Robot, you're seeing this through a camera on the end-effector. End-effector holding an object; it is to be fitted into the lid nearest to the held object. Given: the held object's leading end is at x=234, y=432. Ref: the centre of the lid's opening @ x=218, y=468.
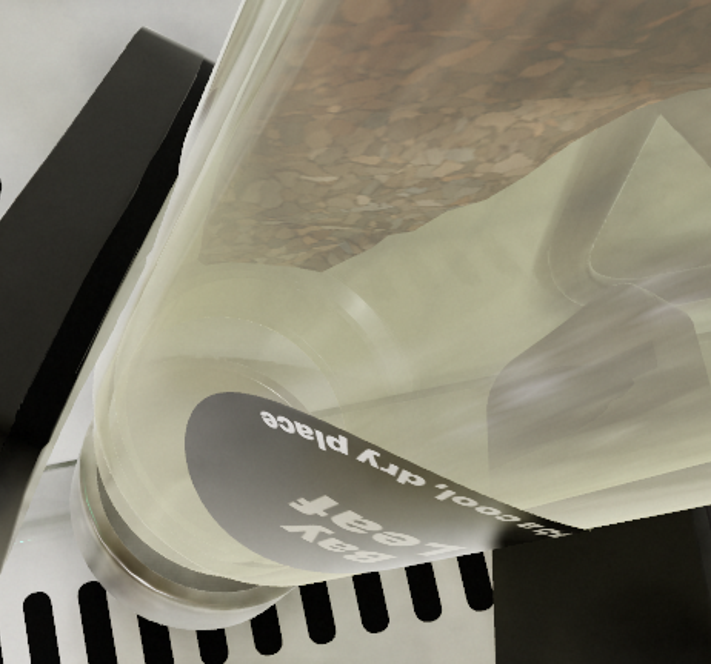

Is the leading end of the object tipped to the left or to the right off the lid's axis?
Left
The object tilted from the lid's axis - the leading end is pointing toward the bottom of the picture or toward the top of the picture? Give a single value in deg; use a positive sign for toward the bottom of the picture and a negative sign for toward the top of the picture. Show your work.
Leading end at x=234, y=432
50 mm back along its center line: x=440, y=258
If it were straight, that would be at x=409, y=161
The difference has a component of 83.7 px toward the bottom of the picture
At about 8.8 px/mm, that's 83.7 / 8.8 = 9.5 mm
Its back end leans asin(9.5 / 50) = 11° that way, so its leading end points toward the top of the picture
Answer: -11
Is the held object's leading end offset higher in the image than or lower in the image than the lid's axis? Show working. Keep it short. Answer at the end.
Leading end at x=234, y=432, lid at x=218, y=468
Gap along the axis ≈ 18.5 mm
Pushed straight in, it lands at x=199, y=484
Its miss has a component of 18.5 px toward the bottom of the picture
Scale that way ≈ 5.8 px/mm
Offset = 18.5 / 5.8 = 3.2 mm
Answer: Lower
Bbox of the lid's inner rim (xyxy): [98, 367, 327, 589]
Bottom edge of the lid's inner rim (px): x=211, y=592
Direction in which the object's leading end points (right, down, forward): [-0.38, 0.39, 0.84]
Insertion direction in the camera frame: [-0.35, 0.56, 0.75]
